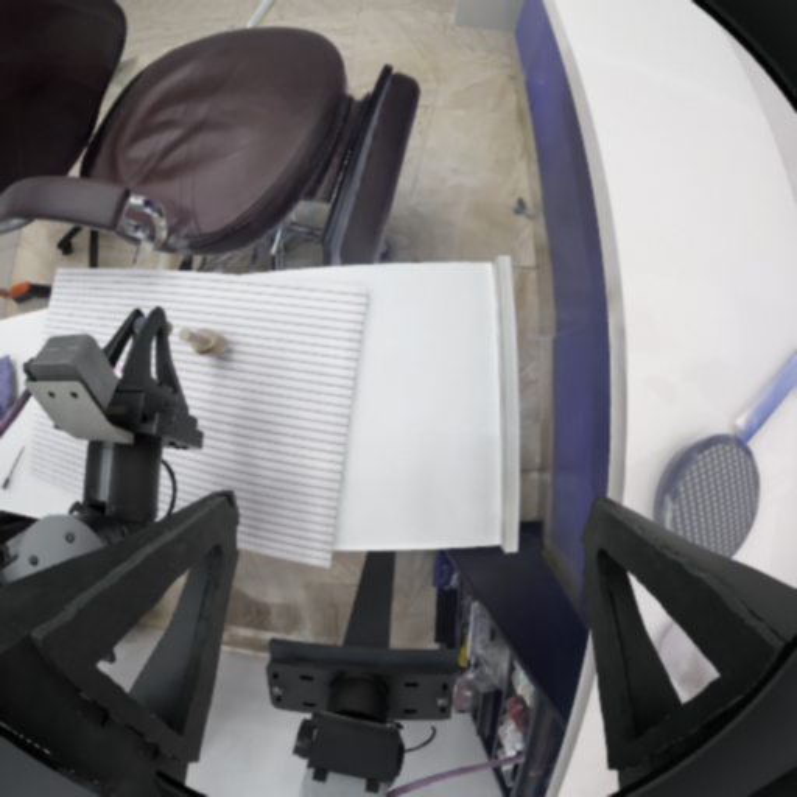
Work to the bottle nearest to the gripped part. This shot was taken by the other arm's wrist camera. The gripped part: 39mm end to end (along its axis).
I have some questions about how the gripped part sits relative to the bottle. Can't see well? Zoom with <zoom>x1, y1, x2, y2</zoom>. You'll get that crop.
<zoom>100, 260, 260, 420</zoom>
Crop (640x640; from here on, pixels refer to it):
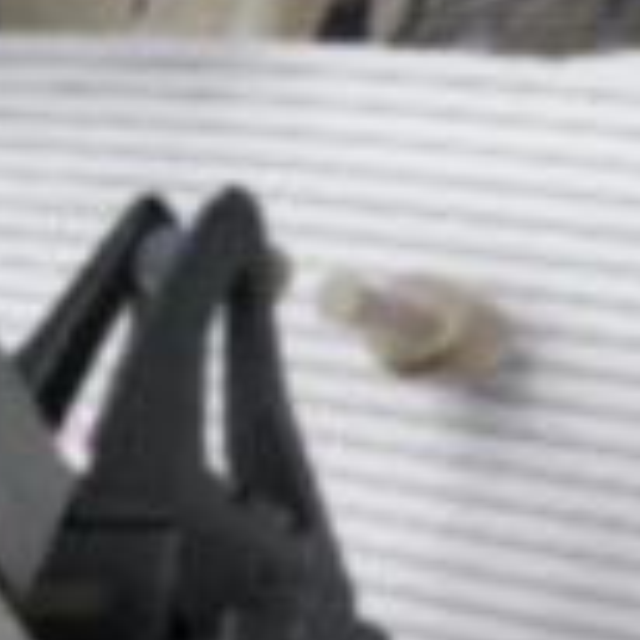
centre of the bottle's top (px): (336, 298)
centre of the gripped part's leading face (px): (262, 276)
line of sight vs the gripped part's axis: 32°
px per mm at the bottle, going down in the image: 4.4
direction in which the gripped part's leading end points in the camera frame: [0.00, -0.07, 1.00]
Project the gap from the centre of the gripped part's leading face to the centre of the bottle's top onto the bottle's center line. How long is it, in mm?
Unclear at this size: roughly 0 to 37 mm. A closer look would settle it.
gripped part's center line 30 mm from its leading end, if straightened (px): (183, 251)
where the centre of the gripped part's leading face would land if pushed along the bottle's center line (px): (336, 300)
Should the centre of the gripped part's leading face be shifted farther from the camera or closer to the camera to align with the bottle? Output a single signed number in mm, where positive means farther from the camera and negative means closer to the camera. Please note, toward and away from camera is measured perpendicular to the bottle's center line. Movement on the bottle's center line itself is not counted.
0.0
